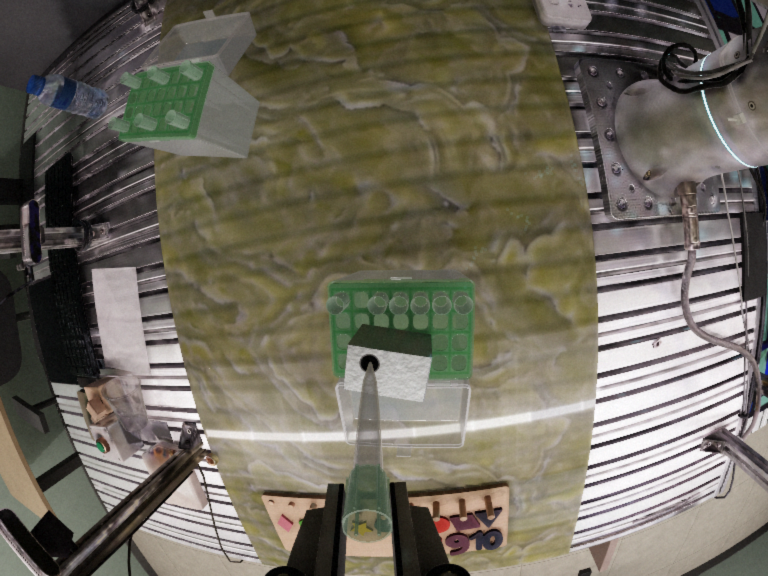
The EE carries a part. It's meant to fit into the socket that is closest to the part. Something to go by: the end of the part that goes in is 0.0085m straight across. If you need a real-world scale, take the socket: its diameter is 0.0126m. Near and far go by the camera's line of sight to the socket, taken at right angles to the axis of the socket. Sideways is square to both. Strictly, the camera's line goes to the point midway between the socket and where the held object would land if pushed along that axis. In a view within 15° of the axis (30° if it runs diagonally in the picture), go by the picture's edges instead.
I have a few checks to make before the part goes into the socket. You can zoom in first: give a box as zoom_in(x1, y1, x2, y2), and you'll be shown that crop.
zoom_in(330, 320, 430, 420)
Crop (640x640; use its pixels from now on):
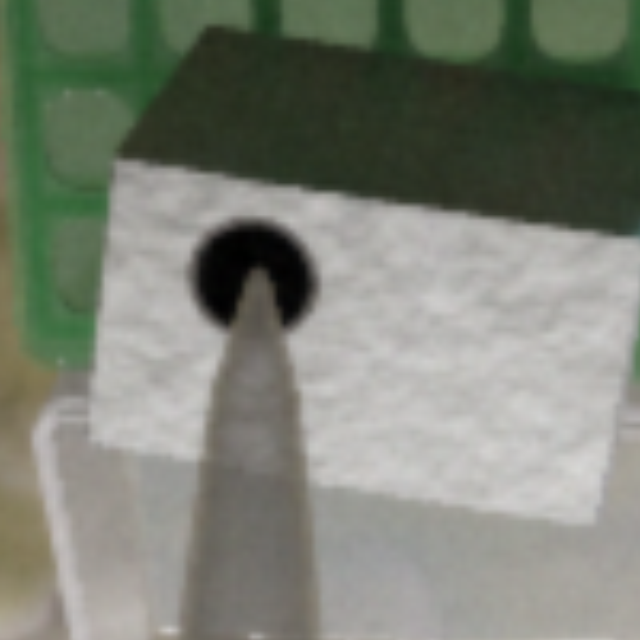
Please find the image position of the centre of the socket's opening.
(253, 279)
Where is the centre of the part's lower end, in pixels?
(258, 274)
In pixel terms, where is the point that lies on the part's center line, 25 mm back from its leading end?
(256, 358)
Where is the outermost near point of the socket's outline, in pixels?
(275, 230)
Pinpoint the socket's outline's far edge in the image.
(231, 328)
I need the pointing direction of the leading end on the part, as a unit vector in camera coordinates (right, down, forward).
[-0.03, -0.11, 0.99]
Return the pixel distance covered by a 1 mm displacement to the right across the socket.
9.3
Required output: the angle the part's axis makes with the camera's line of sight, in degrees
18.9
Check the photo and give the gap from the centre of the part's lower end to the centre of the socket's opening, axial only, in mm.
2
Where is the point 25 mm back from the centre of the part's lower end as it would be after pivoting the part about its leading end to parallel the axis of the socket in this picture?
(218, 364)
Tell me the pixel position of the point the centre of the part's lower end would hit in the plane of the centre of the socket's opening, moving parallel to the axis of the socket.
(261, 267)
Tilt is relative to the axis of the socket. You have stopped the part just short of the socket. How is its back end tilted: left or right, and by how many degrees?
Right, 7.0°
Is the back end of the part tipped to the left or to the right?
right
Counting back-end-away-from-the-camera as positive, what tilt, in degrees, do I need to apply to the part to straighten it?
4.9 degrees
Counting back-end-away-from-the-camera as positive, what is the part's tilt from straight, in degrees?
-4.9 degrees
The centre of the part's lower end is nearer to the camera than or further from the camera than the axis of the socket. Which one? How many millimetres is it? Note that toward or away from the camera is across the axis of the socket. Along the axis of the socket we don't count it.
2 mm nearer
